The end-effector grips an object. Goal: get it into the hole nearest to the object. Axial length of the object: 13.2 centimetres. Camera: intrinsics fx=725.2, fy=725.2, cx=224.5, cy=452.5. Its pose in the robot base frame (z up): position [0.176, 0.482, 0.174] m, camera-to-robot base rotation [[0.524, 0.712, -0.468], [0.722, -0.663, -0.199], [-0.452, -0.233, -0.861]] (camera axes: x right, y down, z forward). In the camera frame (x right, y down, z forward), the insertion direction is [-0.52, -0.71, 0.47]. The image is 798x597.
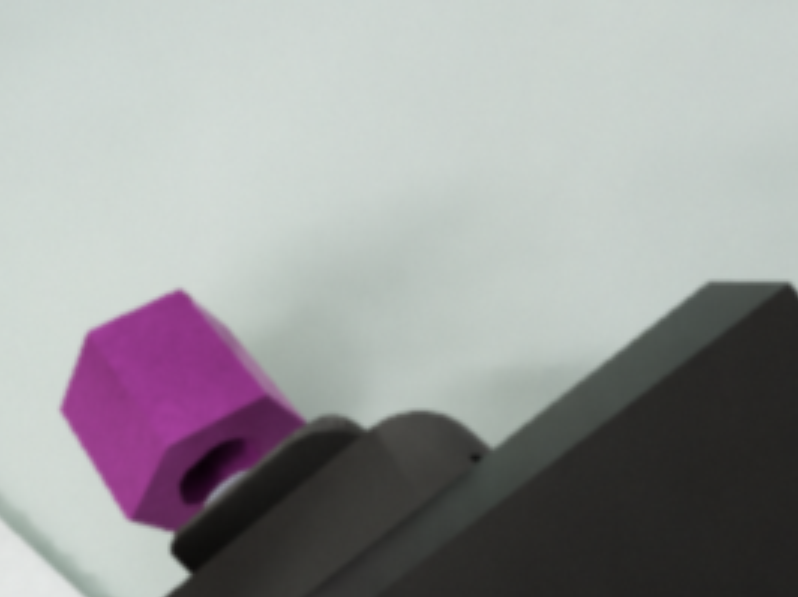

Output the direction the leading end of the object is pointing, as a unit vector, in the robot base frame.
[-0.99, 0.03, 0.11]
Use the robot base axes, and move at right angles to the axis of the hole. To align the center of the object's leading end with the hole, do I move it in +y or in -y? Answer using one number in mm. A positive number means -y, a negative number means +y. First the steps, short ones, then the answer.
Move right ≈ 0.3 mm, along [0.00, 0.97, -0.25]
Move away from the camera ≈ -0.2 mm, along [0.00, -0.25, -0.97]
y: 0.3 × 0.97 + -0.2 × -0.25 = 0.3 mm
Final answer: -0.3
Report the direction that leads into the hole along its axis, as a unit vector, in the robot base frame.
[-1.00, 0.00, 0.00]
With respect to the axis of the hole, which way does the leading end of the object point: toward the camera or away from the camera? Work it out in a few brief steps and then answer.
Leading end at (230,485)
10 mm back along its center line: (257,523)
If it were straight, that would be at (256,522)
The difference has a component of 2.2 px away from the camera
At about 1.88 px/mm, that's 2.2 / 1.88 = 1.2 mm
Its back end leans asin(1.2 / 10) = 7° that way, so its leading end points toward the camera
Final answer: toward
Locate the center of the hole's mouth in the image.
(221,471)
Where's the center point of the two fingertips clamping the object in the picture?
(300,580)
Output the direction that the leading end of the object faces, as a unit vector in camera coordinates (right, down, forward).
[-0.55, -0.76, 0.36]
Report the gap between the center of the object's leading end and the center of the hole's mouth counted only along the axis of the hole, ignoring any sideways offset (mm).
3.7 mm
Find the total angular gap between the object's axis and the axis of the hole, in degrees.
7°
